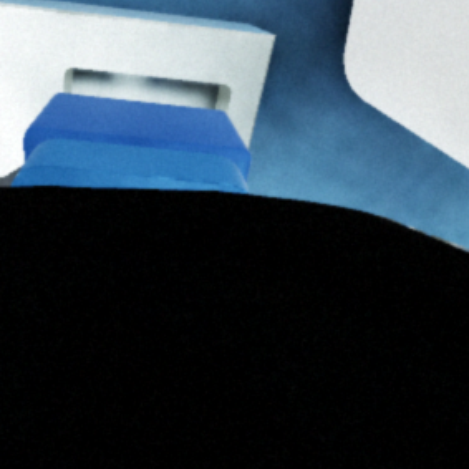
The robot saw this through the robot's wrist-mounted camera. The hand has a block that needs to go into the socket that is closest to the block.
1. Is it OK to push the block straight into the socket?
Not yet. Shift the block 3.0 mm right and 4.8 mm closer to the camera. Then slide it straight in.

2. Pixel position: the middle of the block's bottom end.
(132, 179)

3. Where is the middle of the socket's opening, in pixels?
(140, 153)

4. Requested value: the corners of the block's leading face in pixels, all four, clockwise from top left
(51, 91), (229, 110), (200, 253), (48, 239)

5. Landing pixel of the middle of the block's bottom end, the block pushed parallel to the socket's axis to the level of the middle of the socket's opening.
(133, 163)
